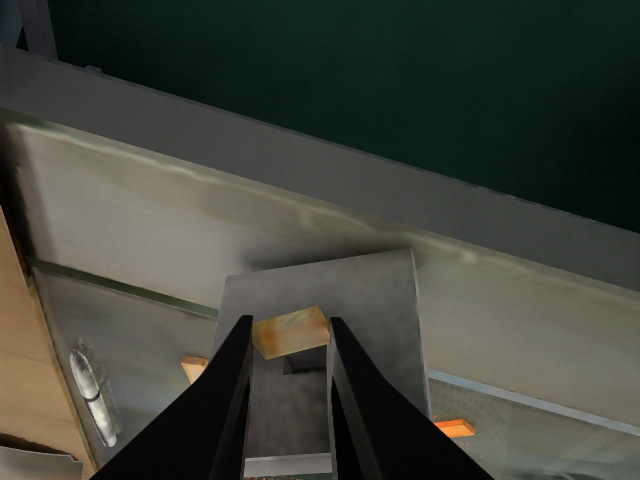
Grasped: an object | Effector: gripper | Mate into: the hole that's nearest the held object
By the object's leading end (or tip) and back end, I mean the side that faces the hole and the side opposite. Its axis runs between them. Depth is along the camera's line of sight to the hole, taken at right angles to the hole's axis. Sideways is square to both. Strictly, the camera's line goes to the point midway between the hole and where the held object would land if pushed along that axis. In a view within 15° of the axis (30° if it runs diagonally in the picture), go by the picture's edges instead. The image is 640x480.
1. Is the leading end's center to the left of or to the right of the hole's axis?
Left
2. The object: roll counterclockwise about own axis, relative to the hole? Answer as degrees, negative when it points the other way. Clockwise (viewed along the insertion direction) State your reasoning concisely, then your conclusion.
Across its leading end, its midline runs from (265, 354) to (333, 336)
Matched to the hole, that would run from (266, 350) to (334, 340)
So it's rolled about 6° counterclockwise
=> 6
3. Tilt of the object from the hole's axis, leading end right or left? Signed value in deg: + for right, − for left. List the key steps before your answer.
Leading end at (299, 345)
10 mm back along its center line: (285, 325)
If it were straight, that would be at (287, 324)
The difference has a component of 2.6 px left
At about 4.02 px/mm, that's 2.6 / 4.02 = 0.6 mm
Its back end leans asin(0.6 / 10) = 3° that way, so its leading end points right
=> 3
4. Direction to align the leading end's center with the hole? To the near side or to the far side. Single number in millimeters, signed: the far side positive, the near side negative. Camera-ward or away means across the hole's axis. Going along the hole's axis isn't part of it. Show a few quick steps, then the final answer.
Leading end at (299, 345), hole at (320, 361)
Gap along the axis ≈ 12.0 mm
Pushed straight in, it lands at (312, 368)
Its miss has a component of 1.8 px to the near side
Scale that way ≈ 3.0 px/mm
Offset = 1.8 / 3.0 = 0.6 mm
=> 0.6
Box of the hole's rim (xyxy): [282, 348, 358, 375]
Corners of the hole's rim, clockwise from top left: (284, 356), (358, 348), (358, 367), (282, 375)
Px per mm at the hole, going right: 3.6
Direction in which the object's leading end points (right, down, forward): [0.33, 0.64, 0.69]
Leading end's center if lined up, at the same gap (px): (308, 338)
